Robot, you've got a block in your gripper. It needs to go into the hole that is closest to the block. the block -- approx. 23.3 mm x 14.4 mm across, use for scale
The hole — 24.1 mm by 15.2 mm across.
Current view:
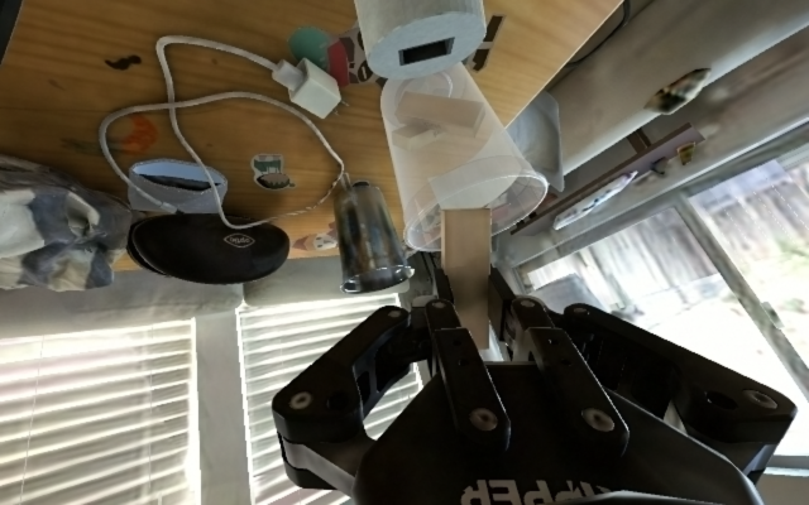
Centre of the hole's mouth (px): (425, 52)
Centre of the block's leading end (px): (464, 208)
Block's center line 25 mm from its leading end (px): (464, 256)
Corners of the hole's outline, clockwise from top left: (402, 50), (450, 39), (446, 53), (403, 64)
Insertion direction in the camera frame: [-0.20, -0.97, -0.15]
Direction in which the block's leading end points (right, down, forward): [-0.04, -0.98, -0.18]
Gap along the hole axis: 83.6 mm
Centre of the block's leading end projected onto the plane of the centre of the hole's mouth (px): (433, 33)
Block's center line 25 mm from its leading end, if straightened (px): (473, 255)
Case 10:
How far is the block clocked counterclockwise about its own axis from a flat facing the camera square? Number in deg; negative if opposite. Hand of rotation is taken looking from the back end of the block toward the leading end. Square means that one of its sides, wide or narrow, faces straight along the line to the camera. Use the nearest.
-12
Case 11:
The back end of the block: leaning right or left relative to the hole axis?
Left
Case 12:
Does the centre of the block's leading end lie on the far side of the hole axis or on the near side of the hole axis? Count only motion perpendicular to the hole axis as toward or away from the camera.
Near side
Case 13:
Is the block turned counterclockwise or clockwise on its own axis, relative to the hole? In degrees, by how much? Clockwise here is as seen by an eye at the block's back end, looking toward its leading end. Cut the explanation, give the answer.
2° clockwise
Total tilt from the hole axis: 10°
